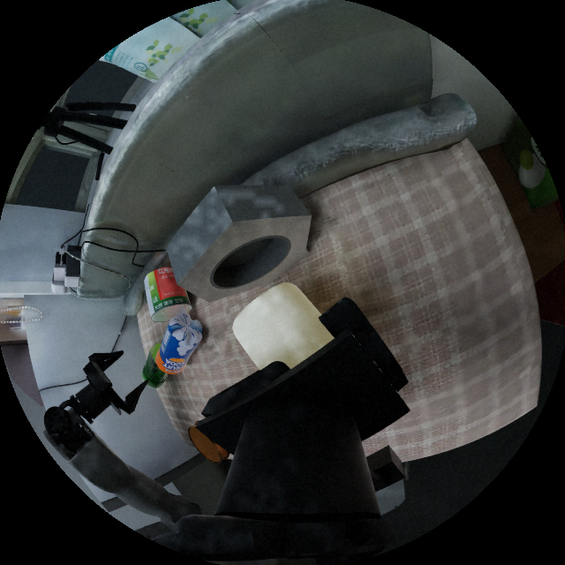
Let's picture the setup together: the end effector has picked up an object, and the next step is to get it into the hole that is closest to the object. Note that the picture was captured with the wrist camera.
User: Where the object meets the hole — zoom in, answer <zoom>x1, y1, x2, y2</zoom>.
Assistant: <zoom>190, 200, 380, 390</zoom>
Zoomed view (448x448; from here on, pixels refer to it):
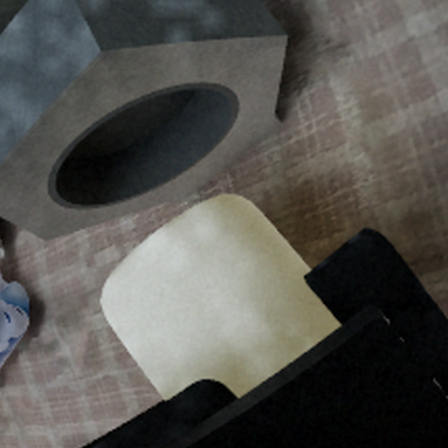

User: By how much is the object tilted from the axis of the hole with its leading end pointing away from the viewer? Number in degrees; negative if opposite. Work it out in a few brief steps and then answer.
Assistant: If it were straight, the object would be seen about 77° from end-on
It's seen about 77° from end-on
Its rear end leans 77 - 77 = 0°
Answer: 0

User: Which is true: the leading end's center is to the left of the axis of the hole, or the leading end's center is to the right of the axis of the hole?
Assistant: Left

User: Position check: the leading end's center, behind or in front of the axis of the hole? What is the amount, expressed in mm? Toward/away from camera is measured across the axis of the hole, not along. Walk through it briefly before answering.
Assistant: Leading end at [168, 246], hole at [146, 153]
Gap along the axis ≈ 37.0 mm
Pushed straight in, it lands at [129, 169]
Its miss has a component of 6.2 px away from the viewer
Scale that way ≈ 0.98 px/mm
Offset = 6.2 / 0.98 = 6.3 mm
Answer: Behind, 6.3 mm

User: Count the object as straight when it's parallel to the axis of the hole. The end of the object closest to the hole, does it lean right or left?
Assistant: It leans left.
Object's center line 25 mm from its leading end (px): [207, 297]
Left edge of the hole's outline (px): [61, 198]
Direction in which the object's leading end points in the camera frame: [-0.62, -0.75, 0.25]
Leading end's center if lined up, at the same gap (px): [189, 232]
